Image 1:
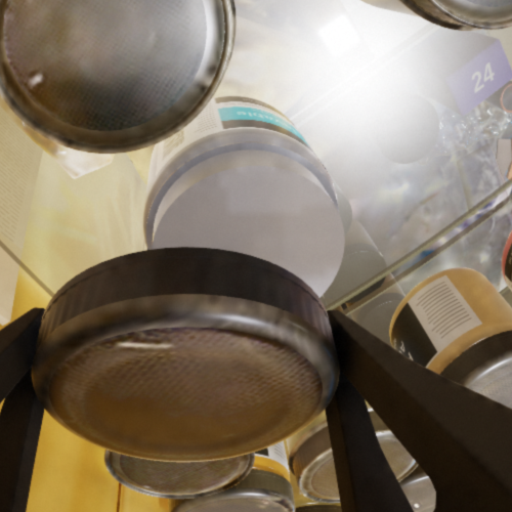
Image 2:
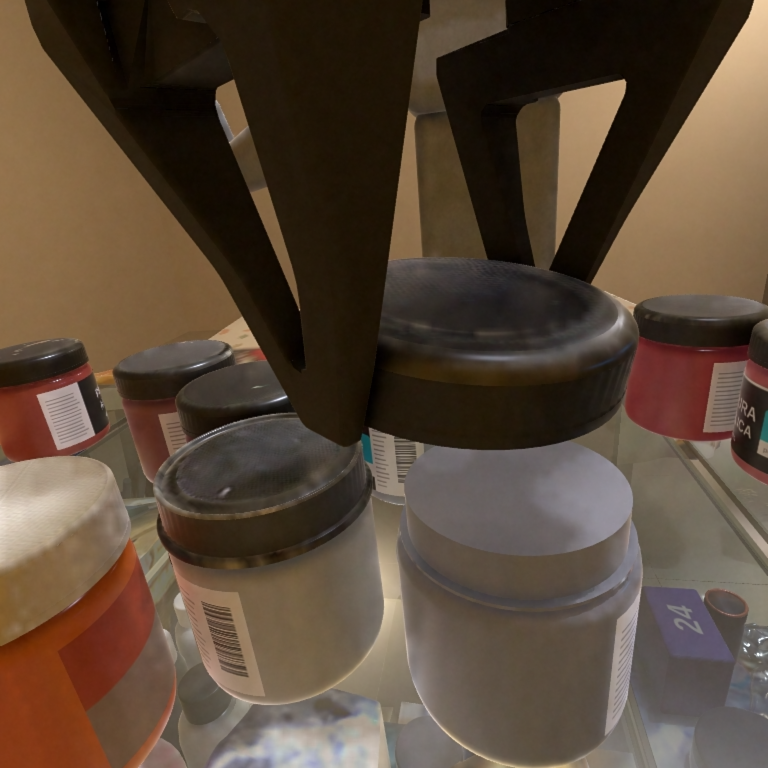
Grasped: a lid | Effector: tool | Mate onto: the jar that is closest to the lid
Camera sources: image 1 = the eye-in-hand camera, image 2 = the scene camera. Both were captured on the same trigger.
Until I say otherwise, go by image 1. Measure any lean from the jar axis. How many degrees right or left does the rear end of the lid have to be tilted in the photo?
2° right.

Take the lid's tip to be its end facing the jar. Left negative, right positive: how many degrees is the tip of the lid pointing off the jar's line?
2°

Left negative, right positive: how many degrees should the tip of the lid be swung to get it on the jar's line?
-2°

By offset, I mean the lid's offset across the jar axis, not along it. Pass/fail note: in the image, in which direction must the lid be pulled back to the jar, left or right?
Right

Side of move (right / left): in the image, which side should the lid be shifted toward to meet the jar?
Right

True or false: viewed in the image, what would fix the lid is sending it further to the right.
True

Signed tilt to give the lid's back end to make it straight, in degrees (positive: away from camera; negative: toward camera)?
-10°

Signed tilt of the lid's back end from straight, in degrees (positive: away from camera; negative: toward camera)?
+10°

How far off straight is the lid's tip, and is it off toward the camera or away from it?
10°, toward the camera

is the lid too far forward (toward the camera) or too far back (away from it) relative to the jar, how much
too far forward, 3.2 mm
